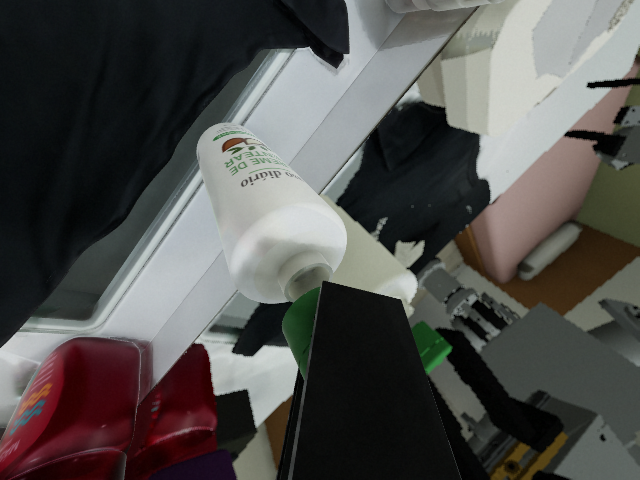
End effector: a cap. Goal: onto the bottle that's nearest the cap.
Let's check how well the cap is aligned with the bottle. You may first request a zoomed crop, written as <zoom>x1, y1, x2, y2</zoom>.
<zoom>240, 240, 370, 370</zoom>
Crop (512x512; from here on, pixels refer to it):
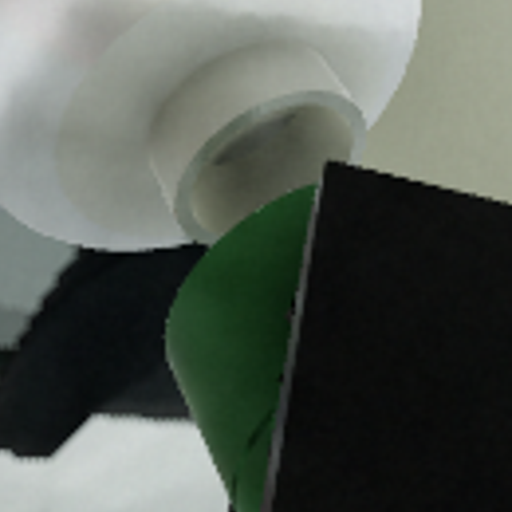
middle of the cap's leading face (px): [300, 287]
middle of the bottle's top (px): [275, 173]
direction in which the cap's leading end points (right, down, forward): [-0.47, -0.50, 0.73]
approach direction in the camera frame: [-0.45, -0.57, 0.69]
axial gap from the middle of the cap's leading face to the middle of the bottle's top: 14.5 mm
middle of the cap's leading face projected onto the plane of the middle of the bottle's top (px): [248, 193]
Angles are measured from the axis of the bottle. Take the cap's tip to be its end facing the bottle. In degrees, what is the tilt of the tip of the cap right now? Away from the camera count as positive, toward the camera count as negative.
+4°
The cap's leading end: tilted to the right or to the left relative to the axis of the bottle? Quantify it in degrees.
3 degrees left
